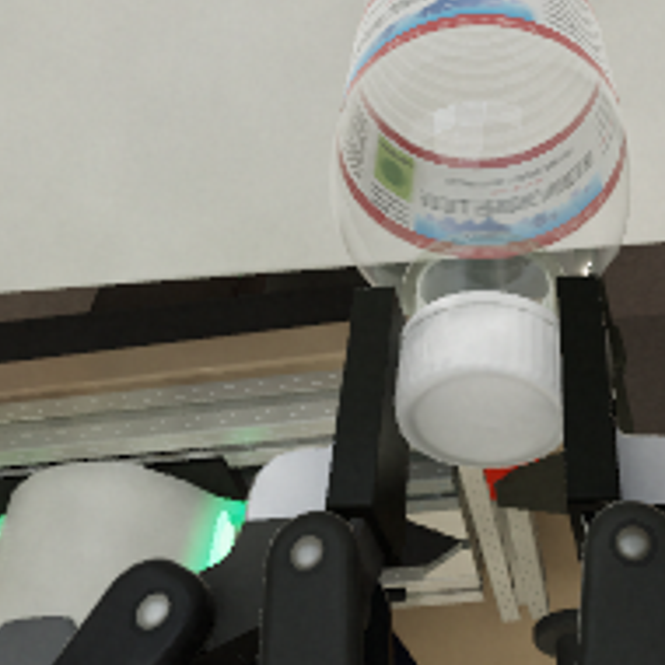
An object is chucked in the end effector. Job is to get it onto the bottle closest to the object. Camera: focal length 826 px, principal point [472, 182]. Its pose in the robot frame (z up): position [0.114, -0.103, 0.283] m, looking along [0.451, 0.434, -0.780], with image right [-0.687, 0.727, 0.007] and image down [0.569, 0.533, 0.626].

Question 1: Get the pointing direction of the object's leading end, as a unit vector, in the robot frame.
[-0.03, 0.03, -1.00]
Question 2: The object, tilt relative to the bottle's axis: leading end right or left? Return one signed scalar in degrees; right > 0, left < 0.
3
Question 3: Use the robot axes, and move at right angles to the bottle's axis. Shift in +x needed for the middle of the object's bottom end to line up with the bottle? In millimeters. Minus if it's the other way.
-0.4
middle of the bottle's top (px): [484, 296]
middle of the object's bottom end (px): [485, 348]
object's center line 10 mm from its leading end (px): [483, 397]
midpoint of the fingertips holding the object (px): [483, 319]
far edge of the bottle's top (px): [485, 351]
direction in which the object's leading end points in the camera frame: [0.04, -0.63, 0.77]
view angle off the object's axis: 51 degrees
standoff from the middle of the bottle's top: 11.3 mm
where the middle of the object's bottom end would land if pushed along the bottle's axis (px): [483, 298]
